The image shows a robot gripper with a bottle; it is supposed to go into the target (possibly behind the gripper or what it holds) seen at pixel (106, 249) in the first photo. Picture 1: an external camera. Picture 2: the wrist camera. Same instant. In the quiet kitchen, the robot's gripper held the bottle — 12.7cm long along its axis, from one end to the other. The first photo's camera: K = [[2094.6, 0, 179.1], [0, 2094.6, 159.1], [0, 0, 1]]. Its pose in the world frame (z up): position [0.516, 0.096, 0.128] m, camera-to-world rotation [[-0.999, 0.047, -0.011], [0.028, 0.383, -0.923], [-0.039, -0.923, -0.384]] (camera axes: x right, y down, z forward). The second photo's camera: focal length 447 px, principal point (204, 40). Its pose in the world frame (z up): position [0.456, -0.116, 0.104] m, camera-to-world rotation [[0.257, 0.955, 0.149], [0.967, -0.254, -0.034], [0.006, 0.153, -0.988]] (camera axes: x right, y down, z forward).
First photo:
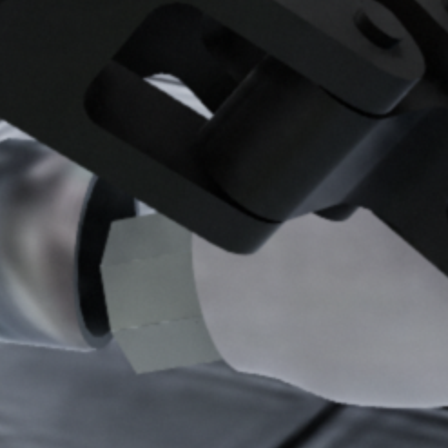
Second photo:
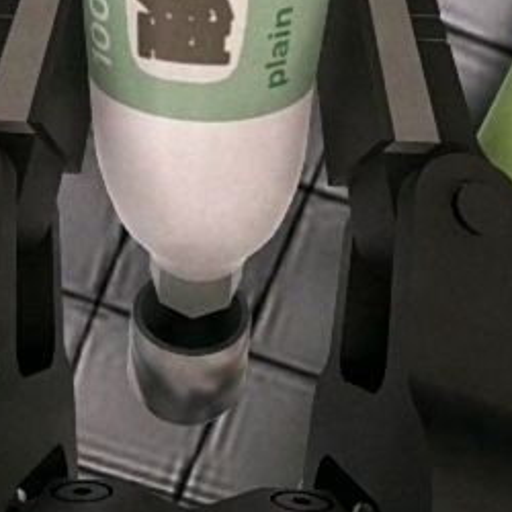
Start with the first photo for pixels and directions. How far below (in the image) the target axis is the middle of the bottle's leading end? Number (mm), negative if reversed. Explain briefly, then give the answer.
Leading end at (136, 296), target at (106, 249)
Gap along the axis ≈ 3.8 mm
Pushed straight in, it lands at (107, 293)
Its miss has a component of 43.4 px down in the image
Scale that way ≈ 8.17 px/mm
Offset = 43.4 / 8.17 = 5.3 mm
Answer: +5.3
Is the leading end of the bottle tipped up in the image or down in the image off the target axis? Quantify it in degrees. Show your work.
Leading end at (136, 296)
30 mm back along its center line: (367, 253)
If it were straight, that would be at (377, 322)
The difference has a component of 66.9 px up in the image
At about 8.49 px/mm, that's 66.9 / 8.49 = 7.9 mm
Its tail end leans asin(7.9 / 30) = 15° that way, so its leading end points down in the image
Answer: down, 15 degrees
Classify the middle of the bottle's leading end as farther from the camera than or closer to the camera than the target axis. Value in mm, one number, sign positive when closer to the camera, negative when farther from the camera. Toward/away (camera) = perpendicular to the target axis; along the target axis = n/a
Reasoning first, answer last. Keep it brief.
The first photo: leading end at (136, 296), target at (106, 249)
The second photo: leading end at (195, 274), target at (191, 307)
Let g be the gap along the axis, d the offset away from the first photo's camera, and s the offset downward in the first photo
s ≈ 5.3 mm
In the first photo it looks 4.2 mm out along the axis: 0.95 g + 0.3 d = 4.2
In the second photo it looks 0.5 mm across the axis (right is positive): -0.9 d + 0.44 s = 0.5
Solving: g = 3.8 mm, d = 2.0 mm
Answer: -2.0
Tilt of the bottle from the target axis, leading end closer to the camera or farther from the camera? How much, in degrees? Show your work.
If it were straight, the bottle would be seen about 73° from end-on
It's seen about 67° from end-on
Its tail end leans 73 - 67 = 6° closer to the camera, so its leading end points farther from the camera
Answer: farther, 6 degrees
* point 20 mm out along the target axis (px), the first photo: (265, 265)
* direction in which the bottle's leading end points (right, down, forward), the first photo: [-0.91, 0.19, 0.36]
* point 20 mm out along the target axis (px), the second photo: (196, 219)
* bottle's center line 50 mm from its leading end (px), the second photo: (205, 77)
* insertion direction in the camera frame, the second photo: [-0.06, 0.99, 0.14]
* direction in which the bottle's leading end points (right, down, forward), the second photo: [-0.04, 0.91, 0.42]
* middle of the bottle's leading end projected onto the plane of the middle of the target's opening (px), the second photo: (194, 289)
